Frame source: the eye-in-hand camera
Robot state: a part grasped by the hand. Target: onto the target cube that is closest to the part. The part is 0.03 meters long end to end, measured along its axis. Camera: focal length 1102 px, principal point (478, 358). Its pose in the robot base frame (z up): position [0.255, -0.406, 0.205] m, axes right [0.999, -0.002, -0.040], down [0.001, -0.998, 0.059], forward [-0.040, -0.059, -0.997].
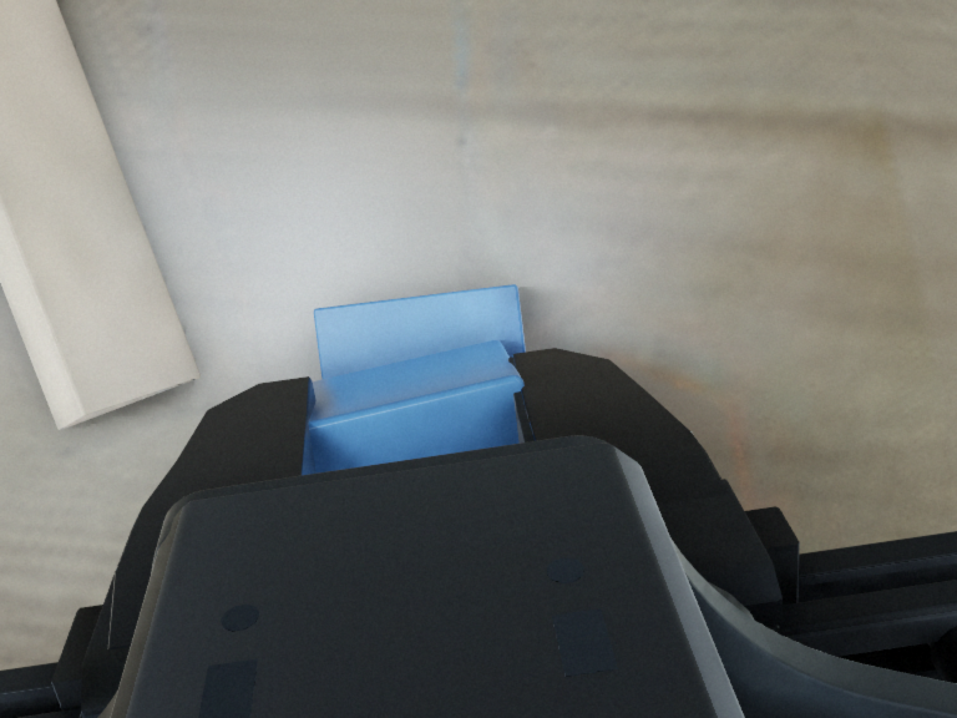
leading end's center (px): (427, 458)
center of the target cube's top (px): (427, 401)
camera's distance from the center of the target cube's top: 15.5 cm
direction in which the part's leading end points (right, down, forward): [-0.06, -0.15, 0.99]
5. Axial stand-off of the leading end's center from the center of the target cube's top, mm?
Can't tell exactly when looking along the axis: about 0 to 8 mm. A look from the side would settle it.
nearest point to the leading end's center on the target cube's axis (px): (425, 403)
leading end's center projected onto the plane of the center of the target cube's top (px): (429, 455)
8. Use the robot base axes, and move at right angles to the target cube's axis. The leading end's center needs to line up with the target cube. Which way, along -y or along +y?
+y
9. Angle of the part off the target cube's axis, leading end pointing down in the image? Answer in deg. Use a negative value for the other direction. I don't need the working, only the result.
-5
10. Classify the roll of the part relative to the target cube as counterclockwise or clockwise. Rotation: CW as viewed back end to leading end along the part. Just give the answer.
counterclockwise
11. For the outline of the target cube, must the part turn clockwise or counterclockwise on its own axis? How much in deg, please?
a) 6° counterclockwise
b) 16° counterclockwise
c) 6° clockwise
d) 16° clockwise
c
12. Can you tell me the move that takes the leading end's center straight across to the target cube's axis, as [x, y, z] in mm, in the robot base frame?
[-0.2, 7.6, 0.0]
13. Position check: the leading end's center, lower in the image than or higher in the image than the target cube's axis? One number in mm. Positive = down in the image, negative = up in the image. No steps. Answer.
7.6
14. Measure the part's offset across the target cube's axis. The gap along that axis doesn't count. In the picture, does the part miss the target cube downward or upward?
It misses downward in the picture.
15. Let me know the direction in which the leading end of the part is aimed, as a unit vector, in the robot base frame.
[-0.10, 0.09, -0.99]
